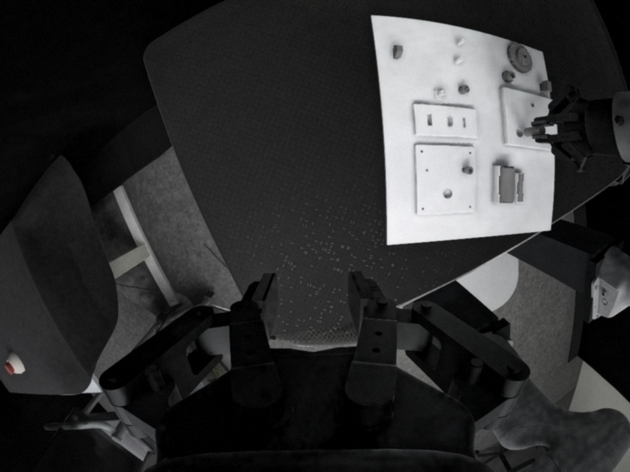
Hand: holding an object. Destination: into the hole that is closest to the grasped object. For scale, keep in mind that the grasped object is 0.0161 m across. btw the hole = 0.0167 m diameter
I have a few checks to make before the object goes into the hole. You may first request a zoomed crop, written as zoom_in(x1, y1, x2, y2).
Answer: zoom_in(490, 80, 590, 180)
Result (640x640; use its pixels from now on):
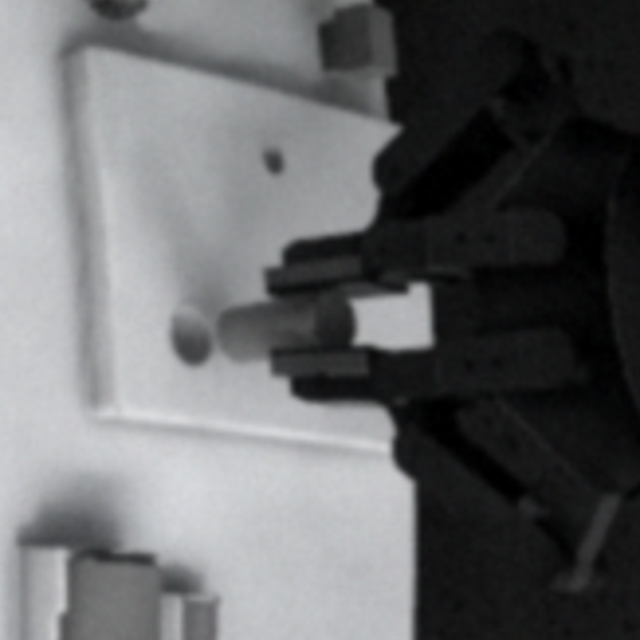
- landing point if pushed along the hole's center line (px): (205, 338)
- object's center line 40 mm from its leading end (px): (315, 323)
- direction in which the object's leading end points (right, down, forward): [0.17, -0.25, 0.95]
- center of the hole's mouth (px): (191, 336)
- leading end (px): (237, 335)
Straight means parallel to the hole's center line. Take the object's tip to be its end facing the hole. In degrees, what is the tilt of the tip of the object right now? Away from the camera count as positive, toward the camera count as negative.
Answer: +10°
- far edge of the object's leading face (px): (259, 333)
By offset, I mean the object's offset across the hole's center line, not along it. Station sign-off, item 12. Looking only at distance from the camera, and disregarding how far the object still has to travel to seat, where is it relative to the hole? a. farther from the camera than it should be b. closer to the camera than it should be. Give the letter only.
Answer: a
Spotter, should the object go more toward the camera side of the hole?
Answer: Yes
